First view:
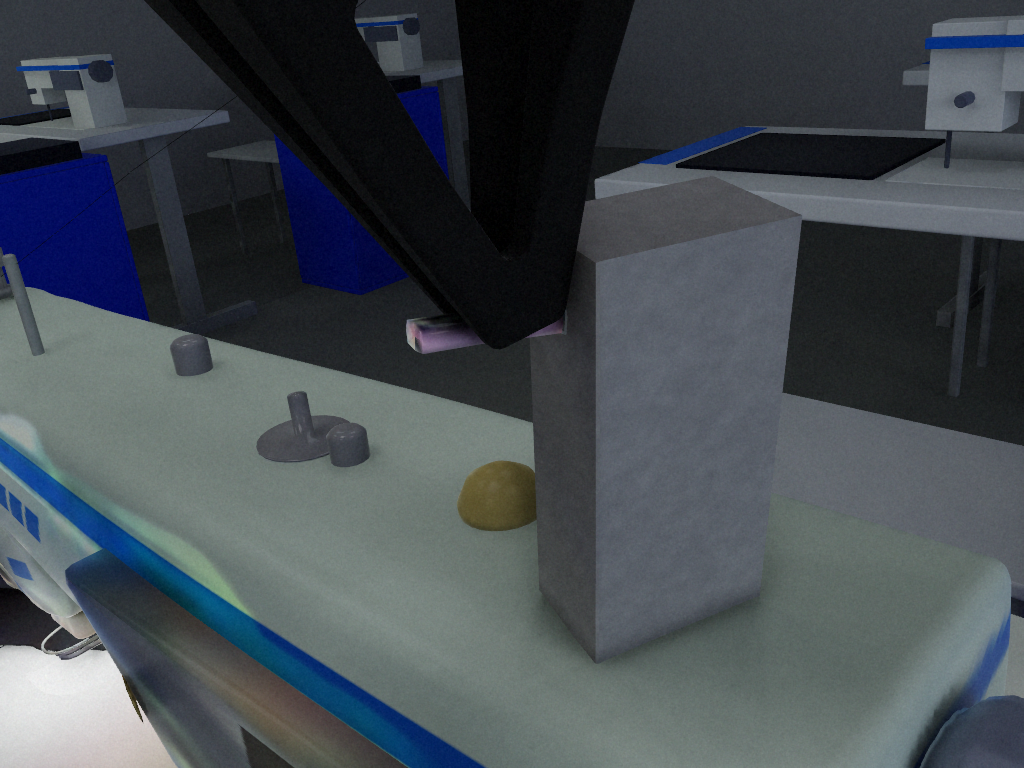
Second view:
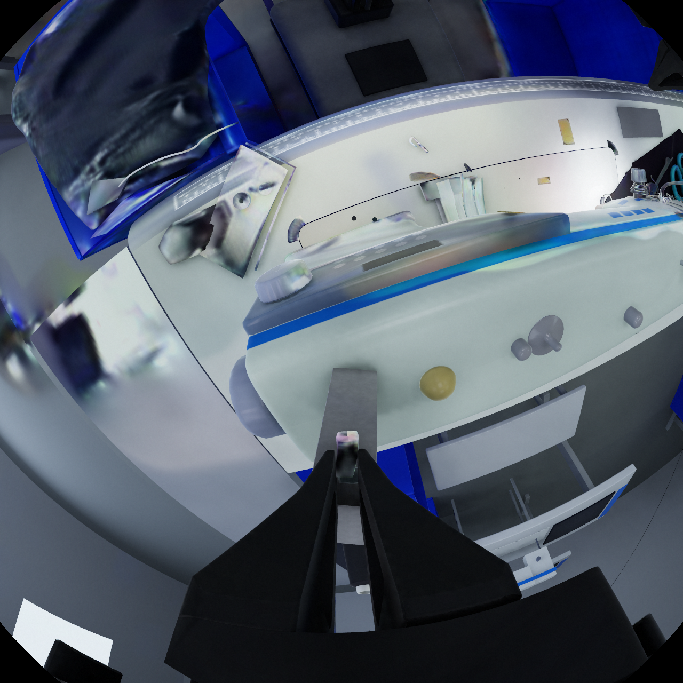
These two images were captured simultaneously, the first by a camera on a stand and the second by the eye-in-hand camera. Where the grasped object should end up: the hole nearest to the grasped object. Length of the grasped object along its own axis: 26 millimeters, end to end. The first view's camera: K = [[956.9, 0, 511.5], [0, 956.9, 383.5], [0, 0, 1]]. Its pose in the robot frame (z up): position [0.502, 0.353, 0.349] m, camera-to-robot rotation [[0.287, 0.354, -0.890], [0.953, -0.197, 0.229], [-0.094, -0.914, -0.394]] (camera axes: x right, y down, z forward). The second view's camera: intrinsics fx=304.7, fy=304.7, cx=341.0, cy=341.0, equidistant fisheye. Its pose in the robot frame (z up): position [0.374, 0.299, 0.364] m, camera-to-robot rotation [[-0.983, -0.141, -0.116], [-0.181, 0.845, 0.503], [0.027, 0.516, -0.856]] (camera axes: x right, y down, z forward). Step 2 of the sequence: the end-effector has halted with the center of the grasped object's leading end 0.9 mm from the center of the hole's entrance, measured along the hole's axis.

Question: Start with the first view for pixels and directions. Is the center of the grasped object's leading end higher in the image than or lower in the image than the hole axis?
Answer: Lower

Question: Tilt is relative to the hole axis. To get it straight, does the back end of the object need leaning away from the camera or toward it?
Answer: Away from the camera

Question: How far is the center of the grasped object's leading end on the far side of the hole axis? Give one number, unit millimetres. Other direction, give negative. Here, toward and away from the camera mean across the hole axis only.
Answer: -3

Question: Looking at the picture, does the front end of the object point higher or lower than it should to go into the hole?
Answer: lower
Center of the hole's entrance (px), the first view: (551, 308)
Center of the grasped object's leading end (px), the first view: (554, 316)
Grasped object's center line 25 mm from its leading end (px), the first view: (419, 336)
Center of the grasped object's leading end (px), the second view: (344, 473)
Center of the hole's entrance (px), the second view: (352, 475)
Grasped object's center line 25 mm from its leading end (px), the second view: (347, 437)
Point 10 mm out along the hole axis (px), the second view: (354, 460)
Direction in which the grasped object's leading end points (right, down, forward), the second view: [-0.03, 0.80, 0.60]
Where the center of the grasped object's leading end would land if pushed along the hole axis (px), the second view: (344, 474)
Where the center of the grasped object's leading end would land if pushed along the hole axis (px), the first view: (559, 315)

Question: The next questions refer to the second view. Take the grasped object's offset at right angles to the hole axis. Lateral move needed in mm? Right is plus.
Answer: 3 mm

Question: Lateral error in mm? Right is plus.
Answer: -3 mm
